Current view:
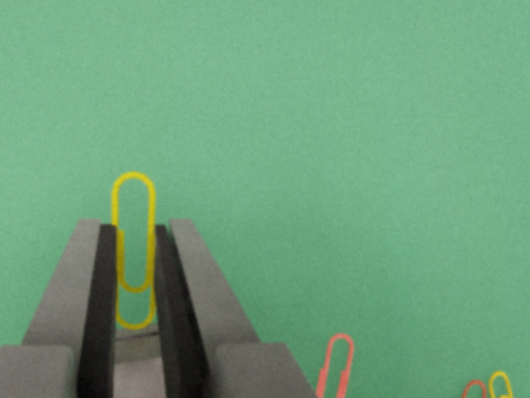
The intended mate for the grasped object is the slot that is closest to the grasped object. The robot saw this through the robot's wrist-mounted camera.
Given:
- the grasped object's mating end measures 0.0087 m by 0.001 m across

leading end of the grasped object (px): (133, 329)
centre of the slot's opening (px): (136, 336)
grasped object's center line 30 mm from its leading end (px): (136, 186)
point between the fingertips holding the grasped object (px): (134, 253)
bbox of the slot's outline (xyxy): [114, 331, 159, 342]
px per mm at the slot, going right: 4.9
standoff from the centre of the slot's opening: 0.14 cm
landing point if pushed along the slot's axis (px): (135, 335)
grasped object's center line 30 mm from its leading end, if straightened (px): (95, 187)

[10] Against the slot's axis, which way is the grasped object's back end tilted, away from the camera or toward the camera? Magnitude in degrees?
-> toward, 8°

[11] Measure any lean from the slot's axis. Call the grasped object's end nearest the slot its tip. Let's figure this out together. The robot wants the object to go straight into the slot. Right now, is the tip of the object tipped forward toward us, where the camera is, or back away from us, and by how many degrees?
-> Back away from us, 8 degrees.

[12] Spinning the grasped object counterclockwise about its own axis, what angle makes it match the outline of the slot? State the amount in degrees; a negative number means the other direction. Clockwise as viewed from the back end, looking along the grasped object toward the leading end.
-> -4

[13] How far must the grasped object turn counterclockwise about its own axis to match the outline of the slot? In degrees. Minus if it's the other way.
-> -4

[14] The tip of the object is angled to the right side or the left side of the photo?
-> It is angled to the left side.

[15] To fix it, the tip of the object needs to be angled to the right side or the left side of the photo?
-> It needs to be angled to the right side.

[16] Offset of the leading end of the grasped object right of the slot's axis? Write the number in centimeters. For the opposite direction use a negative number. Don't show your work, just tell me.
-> -0.02
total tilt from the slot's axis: 16°
